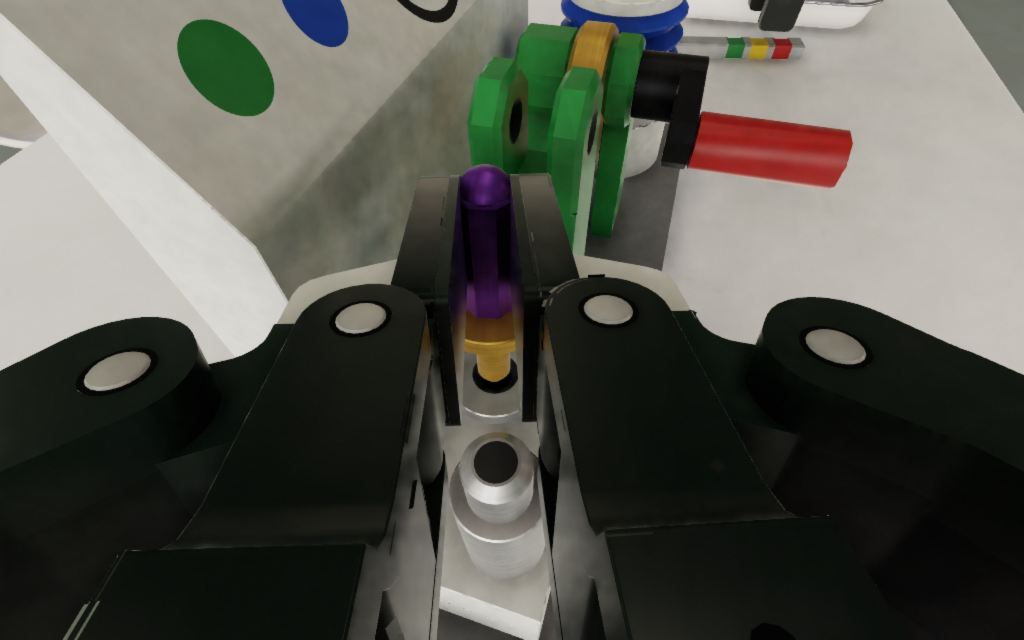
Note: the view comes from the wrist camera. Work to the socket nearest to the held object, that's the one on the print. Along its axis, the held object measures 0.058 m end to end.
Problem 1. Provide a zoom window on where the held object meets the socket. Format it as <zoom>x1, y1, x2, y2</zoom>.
<zoom>420, 250, 640, 470</zoom>
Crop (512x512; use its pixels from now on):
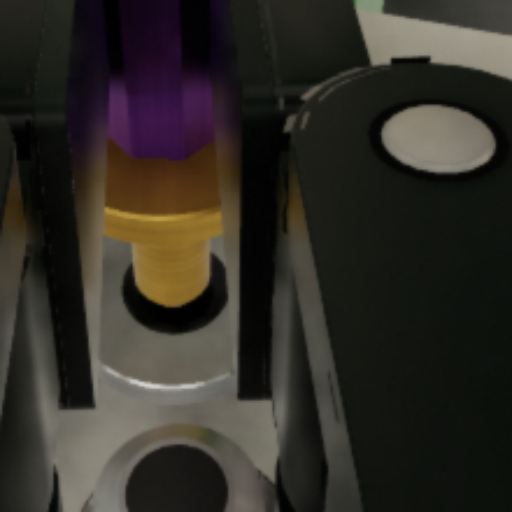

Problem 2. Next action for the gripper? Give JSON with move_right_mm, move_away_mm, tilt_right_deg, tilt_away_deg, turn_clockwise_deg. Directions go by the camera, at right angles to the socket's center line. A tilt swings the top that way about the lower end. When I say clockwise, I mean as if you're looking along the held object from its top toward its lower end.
{"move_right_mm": 0.4, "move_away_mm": 5.4, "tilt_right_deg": -2, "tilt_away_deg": -2, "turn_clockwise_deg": 0}
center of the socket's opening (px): (176,286)
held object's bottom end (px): (173,289)
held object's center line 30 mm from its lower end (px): (163,96)
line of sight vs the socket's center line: 32°
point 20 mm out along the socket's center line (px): (165,183)
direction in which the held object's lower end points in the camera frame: [0.00, 0.65, 0.76]
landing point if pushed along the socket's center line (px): (177,327)
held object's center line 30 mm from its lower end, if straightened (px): (154,107)
